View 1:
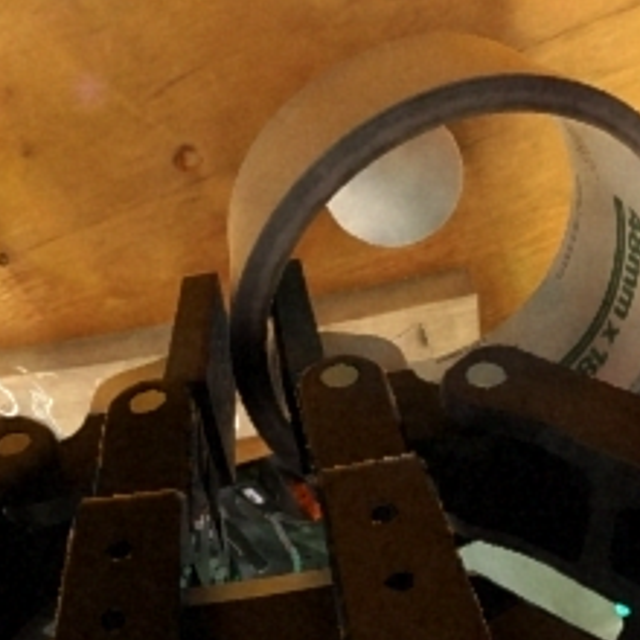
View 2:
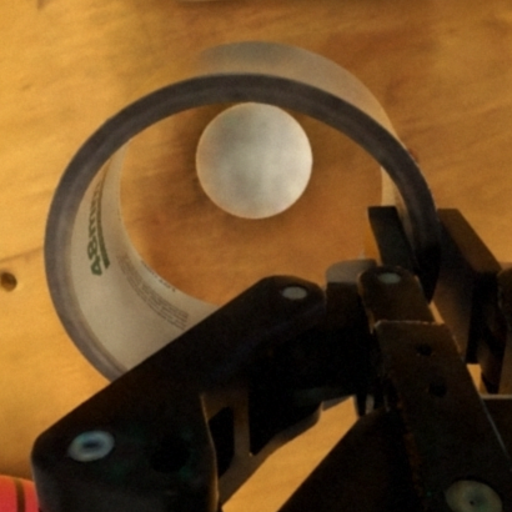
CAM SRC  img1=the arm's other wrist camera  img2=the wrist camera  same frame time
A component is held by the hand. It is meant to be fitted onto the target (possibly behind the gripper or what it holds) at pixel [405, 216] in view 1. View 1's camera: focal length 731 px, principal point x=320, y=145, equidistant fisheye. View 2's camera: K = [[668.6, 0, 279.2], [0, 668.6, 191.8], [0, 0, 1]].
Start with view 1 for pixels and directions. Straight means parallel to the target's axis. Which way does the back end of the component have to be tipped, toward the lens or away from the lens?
Away from the lens
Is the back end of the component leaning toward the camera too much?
Yes
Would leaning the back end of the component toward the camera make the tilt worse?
Yes
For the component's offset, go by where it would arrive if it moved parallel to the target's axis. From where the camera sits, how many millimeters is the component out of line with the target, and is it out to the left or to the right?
4 mm, to the right
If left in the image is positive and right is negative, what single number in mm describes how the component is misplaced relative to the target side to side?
-4 mm
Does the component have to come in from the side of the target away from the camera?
No
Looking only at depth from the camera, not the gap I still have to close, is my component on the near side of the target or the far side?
It's on the near side.
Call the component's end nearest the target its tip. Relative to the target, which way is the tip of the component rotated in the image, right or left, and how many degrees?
Left, 7 degrees
